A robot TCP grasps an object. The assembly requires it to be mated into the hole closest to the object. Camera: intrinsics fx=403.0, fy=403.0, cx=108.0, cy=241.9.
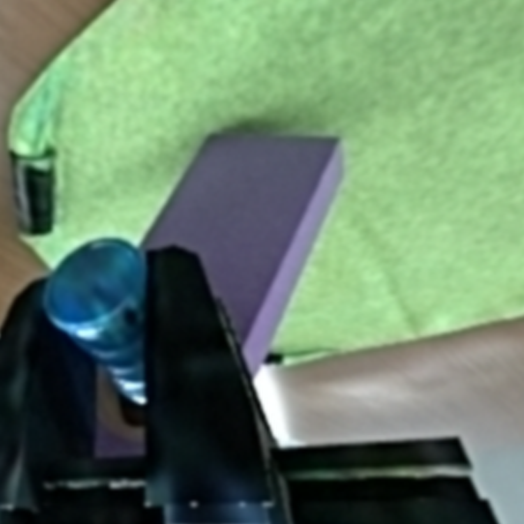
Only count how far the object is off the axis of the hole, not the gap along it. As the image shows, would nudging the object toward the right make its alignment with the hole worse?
Yes
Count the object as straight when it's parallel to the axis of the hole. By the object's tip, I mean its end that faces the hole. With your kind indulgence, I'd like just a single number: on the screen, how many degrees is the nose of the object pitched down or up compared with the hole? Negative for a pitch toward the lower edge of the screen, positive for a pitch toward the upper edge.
-4°
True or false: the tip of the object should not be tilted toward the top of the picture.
False
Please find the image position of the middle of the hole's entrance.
[144, 376]
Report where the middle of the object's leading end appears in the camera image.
[152, 358]
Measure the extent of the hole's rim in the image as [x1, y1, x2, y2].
[100, 331, 191, 427]
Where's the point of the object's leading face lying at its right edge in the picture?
[195, 350]
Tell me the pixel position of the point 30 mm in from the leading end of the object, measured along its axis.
[101, 292]
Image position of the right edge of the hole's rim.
[191, 367]
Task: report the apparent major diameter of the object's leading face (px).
88 px
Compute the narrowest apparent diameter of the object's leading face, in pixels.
75 px
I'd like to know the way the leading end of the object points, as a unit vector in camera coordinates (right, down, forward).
[0.42, 0.65, 0.63]
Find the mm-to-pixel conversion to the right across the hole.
3.4
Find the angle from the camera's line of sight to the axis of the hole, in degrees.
30°
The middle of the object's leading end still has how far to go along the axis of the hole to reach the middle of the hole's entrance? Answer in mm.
10.4 mm
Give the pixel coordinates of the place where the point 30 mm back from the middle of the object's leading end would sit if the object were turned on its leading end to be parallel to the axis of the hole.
[101, 300]
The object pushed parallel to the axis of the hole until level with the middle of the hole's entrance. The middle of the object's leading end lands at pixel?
[166, 373]
